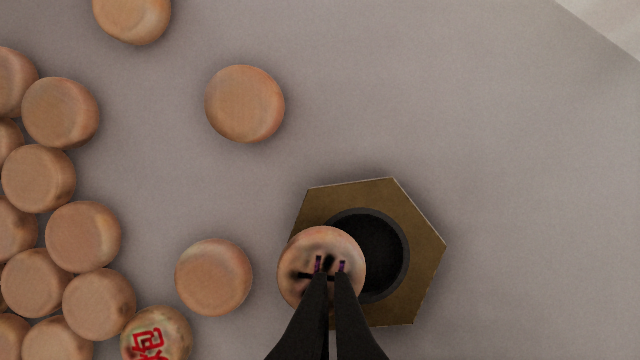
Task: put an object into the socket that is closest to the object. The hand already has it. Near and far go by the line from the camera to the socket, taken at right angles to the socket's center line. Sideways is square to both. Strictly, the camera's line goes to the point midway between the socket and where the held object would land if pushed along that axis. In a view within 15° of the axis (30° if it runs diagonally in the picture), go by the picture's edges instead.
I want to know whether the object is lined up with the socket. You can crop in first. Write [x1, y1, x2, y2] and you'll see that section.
[160, 60, 460, 360]
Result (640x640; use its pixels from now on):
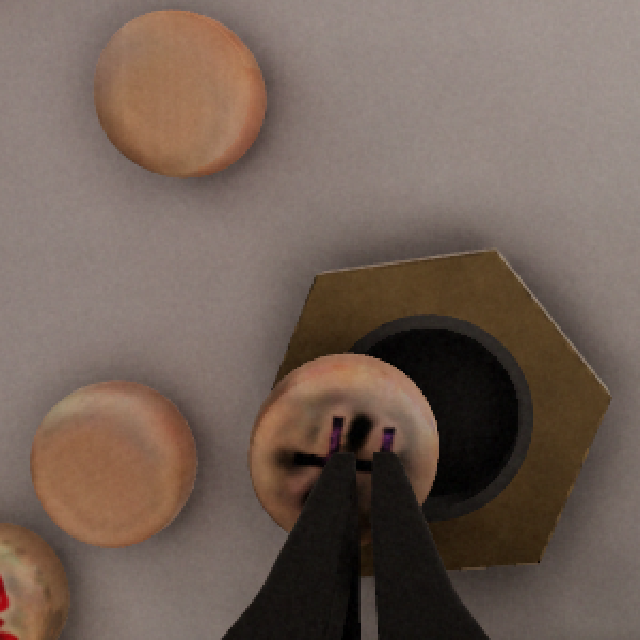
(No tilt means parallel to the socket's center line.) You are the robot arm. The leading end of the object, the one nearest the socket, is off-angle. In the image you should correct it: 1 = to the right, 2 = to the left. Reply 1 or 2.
1
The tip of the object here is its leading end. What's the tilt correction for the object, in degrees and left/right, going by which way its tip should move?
9° right
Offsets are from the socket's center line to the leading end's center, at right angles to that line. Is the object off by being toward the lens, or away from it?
Away from the lens, 7.0 mm.
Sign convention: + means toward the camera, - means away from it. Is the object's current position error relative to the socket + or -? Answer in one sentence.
The error is -.
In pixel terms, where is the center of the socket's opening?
(426, 418)
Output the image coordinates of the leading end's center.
(344, 437)
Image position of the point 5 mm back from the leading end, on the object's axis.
(343, 449)
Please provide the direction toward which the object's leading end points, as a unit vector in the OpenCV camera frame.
[0.03, -0.14, 0.99]
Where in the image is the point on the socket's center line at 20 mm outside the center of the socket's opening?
(413, 452)
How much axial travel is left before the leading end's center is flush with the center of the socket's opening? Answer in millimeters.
Can't tell exactly when looking along the axis: roughly 0 to 11 mm. A look from the side would settle it.
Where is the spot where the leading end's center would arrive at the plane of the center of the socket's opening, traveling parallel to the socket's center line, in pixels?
(352, 426)
